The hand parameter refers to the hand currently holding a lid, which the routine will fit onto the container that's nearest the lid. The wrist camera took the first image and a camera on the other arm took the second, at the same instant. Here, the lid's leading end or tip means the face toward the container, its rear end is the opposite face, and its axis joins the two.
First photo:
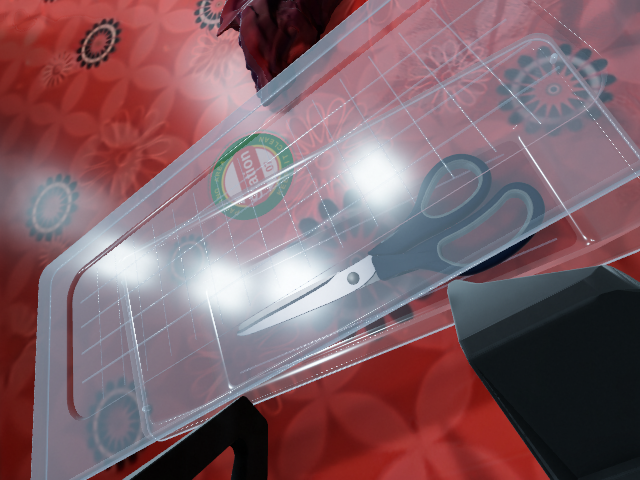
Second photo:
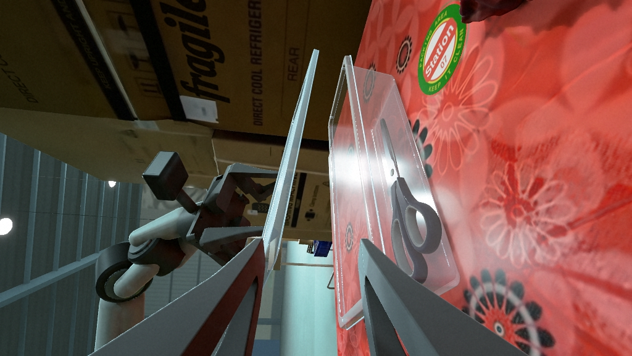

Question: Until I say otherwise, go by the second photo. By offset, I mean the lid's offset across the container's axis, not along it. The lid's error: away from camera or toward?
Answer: Away from the camera.
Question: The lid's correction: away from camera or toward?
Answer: Toward the camera.
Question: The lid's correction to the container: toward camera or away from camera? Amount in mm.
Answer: Toward camera, 5.6 mm.
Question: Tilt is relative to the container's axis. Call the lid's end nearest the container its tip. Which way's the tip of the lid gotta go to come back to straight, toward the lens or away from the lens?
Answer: Toward
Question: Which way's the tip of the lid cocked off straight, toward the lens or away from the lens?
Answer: Away
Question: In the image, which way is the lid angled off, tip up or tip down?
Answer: Tip down
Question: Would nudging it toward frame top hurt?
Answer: Yes
